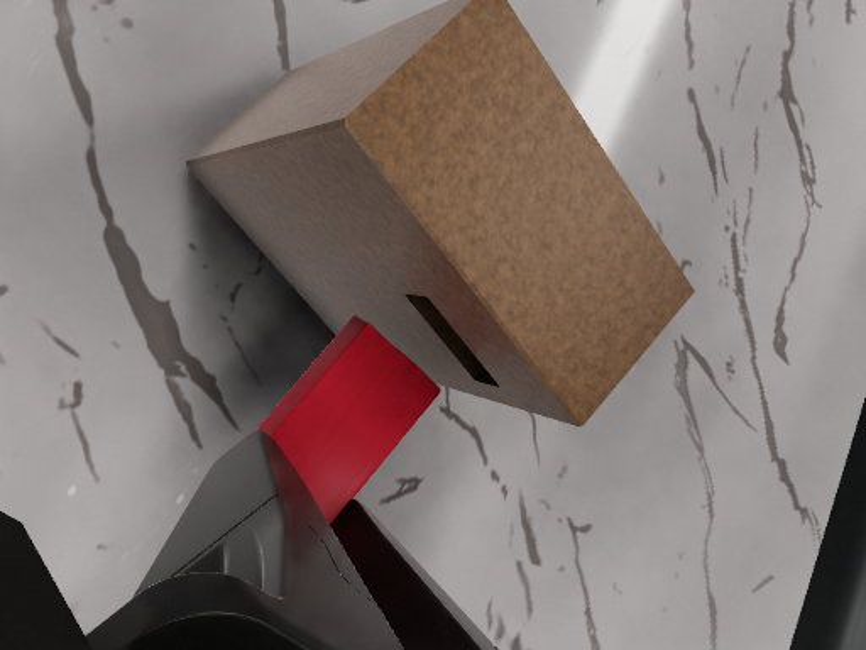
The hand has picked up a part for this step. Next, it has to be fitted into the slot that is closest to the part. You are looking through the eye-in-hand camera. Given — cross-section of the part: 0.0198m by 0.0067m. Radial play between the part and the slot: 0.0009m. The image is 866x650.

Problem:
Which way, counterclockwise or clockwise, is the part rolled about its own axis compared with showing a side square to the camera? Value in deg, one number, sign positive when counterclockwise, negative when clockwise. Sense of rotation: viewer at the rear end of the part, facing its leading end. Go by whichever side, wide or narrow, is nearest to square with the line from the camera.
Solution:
-28.7
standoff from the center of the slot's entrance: 6.5 mm
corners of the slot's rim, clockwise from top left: [403, 293], [427, 296], [500, 387], [475, 380]
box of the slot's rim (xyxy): [403, 293, 500, 387]
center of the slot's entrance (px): [452, 340]
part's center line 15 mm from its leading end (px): [343, 418]
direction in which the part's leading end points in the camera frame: [0.63, -0.76, 0.12]

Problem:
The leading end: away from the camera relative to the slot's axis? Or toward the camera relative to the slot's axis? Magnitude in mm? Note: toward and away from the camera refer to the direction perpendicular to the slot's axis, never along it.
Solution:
away, 4.7 mm
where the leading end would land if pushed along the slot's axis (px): [424, 325]

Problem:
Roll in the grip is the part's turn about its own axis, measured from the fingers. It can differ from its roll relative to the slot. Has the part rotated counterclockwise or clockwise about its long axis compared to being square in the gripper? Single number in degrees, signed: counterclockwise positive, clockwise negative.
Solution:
+2.1

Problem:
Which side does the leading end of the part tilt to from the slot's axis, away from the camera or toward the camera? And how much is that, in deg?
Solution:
toward, 9.8°

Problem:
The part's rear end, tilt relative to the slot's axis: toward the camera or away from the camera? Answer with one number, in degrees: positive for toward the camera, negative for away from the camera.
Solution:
-9.8
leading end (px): [399, 351]

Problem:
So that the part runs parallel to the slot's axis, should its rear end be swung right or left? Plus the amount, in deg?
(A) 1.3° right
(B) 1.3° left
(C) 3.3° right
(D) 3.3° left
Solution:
D

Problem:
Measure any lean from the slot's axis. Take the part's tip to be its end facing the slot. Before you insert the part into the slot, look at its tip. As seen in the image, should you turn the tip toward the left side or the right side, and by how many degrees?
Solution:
The right side, 3.3 degrees
